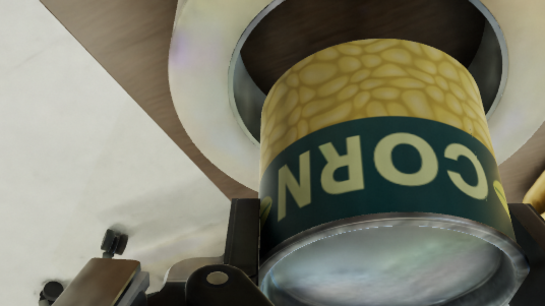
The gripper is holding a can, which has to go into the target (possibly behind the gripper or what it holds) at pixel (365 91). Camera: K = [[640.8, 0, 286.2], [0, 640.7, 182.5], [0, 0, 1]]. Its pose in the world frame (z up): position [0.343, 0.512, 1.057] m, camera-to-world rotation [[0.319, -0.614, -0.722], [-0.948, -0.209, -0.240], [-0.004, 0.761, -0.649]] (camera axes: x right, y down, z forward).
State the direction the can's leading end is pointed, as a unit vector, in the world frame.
[0.07, 0.03, -1.00]
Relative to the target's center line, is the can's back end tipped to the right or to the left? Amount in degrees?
1° left
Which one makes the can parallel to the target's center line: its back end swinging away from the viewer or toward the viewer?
Toward
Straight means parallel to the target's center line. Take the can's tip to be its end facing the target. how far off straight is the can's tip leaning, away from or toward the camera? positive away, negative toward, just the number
-4°
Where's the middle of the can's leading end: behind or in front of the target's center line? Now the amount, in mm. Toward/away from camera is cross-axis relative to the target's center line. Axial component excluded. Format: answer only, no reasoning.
7.9 mm behind
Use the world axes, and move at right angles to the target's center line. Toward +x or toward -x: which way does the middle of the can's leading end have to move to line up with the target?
+x
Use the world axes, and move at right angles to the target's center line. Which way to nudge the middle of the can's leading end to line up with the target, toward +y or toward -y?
+y
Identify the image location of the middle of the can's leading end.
(369, 120)
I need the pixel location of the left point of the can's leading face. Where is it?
(263, 133)
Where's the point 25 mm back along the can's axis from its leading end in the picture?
(376, 189)
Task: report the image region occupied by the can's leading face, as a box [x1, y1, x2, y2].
[261, 37, 480, 184]
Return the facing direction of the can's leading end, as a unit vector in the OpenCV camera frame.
[0.00, -0.80, 0.59]
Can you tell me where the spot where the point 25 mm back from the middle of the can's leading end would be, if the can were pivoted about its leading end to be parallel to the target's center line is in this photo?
(376, 185)
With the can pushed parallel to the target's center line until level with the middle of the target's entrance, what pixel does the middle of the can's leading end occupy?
(368, 111)
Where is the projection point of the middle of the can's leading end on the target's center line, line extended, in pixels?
(366, 100)
